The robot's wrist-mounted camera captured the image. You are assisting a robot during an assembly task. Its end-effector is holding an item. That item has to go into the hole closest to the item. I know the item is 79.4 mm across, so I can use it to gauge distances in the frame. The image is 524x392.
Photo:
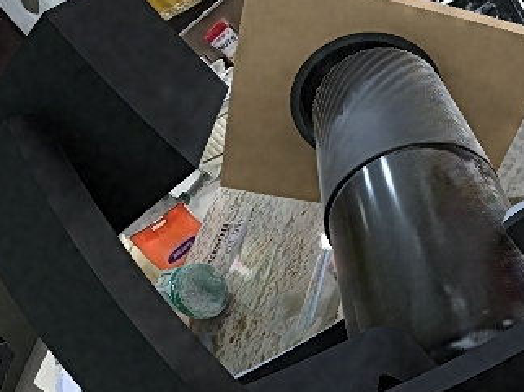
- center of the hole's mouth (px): [367, 103]
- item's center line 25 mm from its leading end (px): [387, 132]
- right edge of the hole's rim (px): [434, 89]
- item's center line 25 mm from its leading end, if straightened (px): [385, 134]
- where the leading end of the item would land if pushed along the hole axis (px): [378, 100]
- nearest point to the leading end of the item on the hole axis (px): [369, 113]
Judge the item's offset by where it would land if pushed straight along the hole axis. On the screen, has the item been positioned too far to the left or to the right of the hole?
It has been positioned too far to the right.
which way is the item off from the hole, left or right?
right
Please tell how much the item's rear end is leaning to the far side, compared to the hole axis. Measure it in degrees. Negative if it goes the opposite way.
-2
